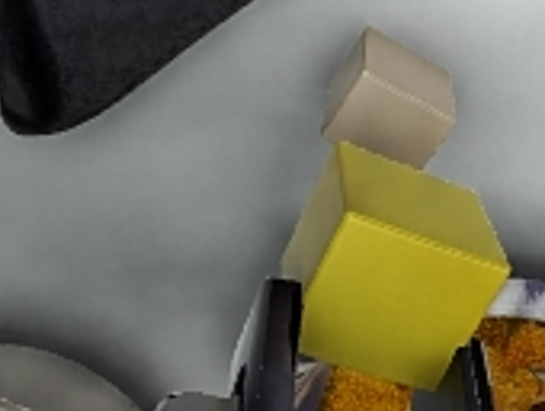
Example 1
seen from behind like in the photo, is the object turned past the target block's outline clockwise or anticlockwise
anticlockwise

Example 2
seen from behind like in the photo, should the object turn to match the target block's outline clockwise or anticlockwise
clockwise

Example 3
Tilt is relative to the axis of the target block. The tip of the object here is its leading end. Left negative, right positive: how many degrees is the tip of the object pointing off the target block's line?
-6°

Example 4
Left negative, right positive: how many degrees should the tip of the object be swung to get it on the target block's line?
6°

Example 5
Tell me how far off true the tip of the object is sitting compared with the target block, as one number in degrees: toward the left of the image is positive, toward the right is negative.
6°

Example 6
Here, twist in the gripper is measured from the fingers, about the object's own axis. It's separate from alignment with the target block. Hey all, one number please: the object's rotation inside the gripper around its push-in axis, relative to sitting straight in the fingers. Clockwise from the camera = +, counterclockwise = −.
4°

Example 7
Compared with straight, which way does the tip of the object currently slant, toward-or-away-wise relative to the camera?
Away from the camera

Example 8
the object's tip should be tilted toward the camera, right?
yes

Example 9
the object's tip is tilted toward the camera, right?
no

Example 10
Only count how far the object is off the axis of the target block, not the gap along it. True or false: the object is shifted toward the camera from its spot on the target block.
True

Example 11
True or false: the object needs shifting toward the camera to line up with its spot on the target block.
False

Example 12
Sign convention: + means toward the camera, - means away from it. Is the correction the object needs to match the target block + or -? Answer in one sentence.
The correction is -.
